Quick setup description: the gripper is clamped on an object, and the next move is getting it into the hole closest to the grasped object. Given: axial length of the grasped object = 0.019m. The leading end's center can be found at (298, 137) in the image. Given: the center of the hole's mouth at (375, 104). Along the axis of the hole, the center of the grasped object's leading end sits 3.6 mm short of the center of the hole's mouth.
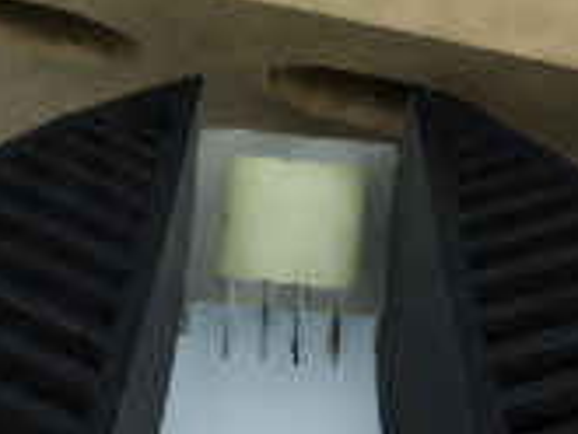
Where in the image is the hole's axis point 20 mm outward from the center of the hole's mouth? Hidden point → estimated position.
(332, 337)
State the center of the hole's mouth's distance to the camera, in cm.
12.0 cm
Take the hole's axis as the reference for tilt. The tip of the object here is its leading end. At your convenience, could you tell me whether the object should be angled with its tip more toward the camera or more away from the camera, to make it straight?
Away
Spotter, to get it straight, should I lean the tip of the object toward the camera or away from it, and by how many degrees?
Away from the camera, 11°
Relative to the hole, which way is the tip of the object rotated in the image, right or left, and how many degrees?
Left, 7 degrees
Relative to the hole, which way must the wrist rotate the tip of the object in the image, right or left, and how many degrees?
Right, 7 degrees
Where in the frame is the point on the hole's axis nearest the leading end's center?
(368, 143)
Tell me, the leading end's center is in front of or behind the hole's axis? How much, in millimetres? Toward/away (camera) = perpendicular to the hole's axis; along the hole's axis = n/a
3.0 mm behind
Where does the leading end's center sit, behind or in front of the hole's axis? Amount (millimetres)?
3.0 mm behind
